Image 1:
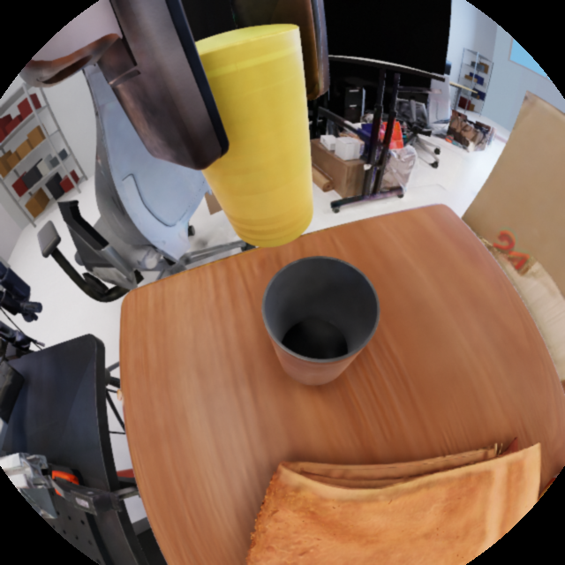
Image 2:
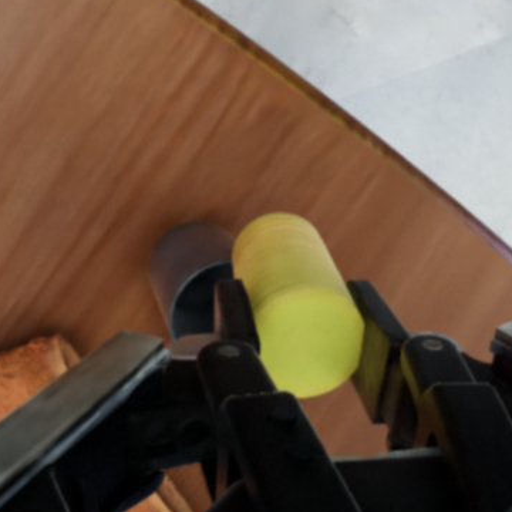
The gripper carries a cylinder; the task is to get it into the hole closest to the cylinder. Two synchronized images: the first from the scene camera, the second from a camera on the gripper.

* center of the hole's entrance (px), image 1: (321, 302)
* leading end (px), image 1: (271, 212)
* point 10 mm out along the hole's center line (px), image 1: (323, 288)
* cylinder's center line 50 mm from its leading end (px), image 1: (231, 75)
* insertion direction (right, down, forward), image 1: [0.08, 0.54, 0.84]
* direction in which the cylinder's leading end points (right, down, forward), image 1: [0.13, 0.36, 0.92]
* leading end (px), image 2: (278, 256)
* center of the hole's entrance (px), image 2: (229, 317)
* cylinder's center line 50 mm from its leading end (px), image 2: (300, 328)
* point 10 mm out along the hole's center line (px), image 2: (236, 328)
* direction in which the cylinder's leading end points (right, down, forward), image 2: [0.04, -0.26, 0.96]
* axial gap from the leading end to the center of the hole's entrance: 21.4 mm
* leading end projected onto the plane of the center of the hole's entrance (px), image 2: (259, 239)
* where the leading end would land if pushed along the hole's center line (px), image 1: (277, 250)
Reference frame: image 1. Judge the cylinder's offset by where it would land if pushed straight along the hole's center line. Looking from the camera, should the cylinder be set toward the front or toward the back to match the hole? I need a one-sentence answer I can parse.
It should be set toward the front.
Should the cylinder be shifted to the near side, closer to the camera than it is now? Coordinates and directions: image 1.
Yes
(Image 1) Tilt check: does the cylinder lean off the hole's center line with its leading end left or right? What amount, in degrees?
right, 3 deg
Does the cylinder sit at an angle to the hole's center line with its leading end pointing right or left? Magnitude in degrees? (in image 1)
right, 3 deg
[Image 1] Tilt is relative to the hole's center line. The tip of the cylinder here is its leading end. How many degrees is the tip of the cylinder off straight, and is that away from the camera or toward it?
12°, away from the camera
